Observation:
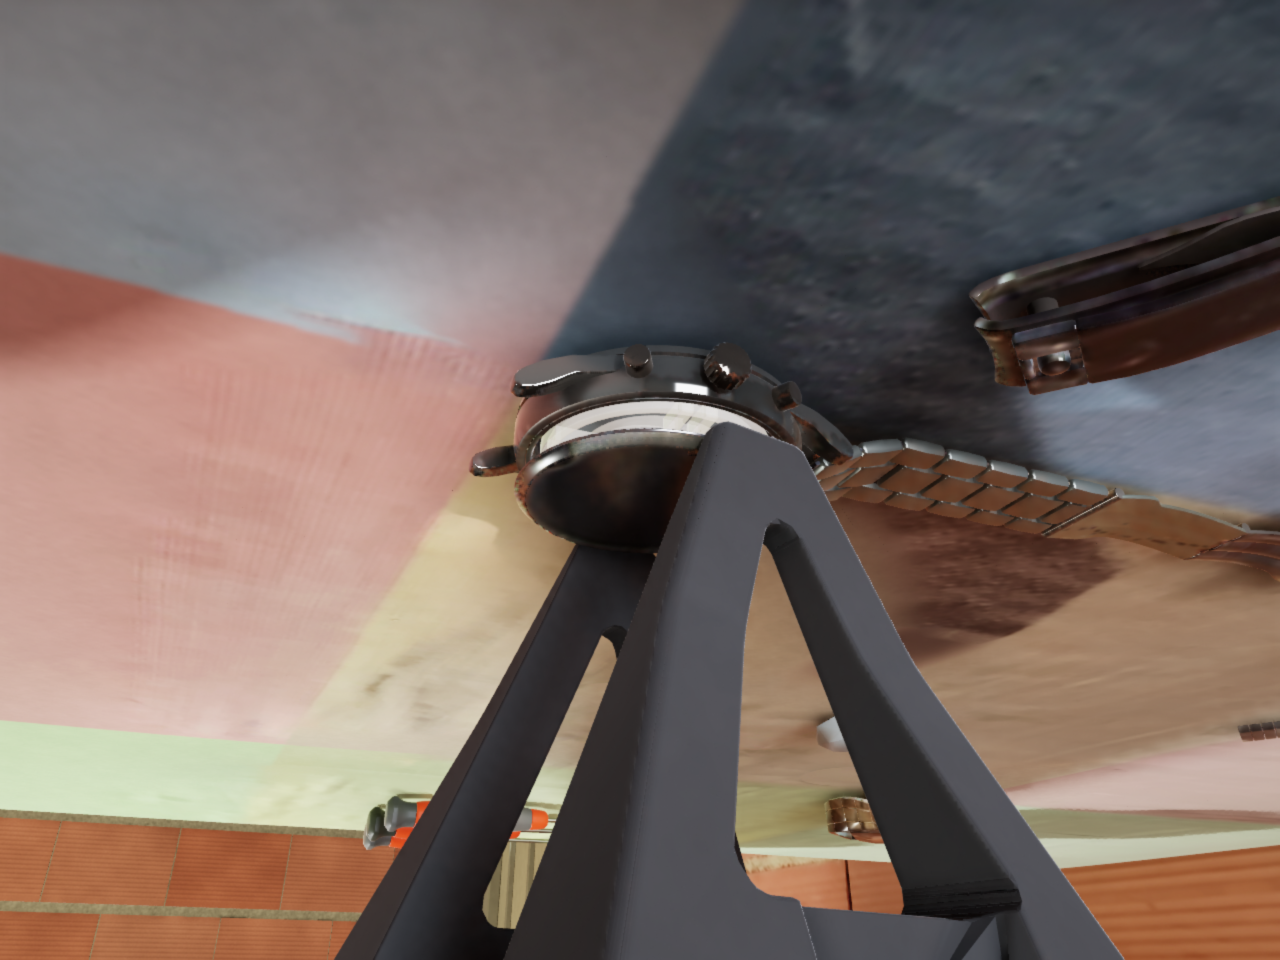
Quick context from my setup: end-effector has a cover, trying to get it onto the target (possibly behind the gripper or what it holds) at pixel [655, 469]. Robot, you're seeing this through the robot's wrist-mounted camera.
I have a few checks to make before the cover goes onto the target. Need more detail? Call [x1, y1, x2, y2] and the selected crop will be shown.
[440, 330, 880, 770]
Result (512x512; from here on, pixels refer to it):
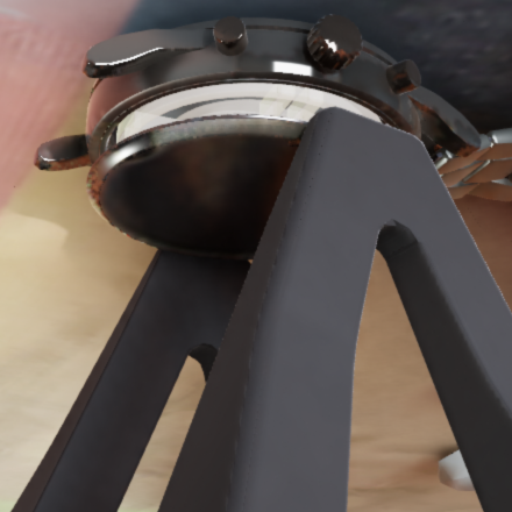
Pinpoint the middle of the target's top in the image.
[250, 162]
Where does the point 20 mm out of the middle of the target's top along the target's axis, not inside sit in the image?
[249, 303]
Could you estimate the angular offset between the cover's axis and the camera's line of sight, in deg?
63°
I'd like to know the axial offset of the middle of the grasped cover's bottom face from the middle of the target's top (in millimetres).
5.5 mm
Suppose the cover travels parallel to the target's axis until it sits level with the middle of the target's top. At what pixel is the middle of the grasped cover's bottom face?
[241, 149]
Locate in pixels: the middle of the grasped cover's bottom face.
[240, 186]
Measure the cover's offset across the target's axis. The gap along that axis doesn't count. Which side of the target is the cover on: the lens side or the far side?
the lens side
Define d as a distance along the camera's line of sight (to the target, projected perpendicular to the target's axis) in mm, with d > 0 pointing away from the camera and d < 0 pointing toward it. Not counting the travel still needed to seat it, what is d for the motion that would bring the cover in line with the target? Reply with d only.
3.7
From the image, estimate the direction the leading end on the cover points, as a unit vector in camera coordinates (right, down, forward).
[0.00, -0.89, 0.46]
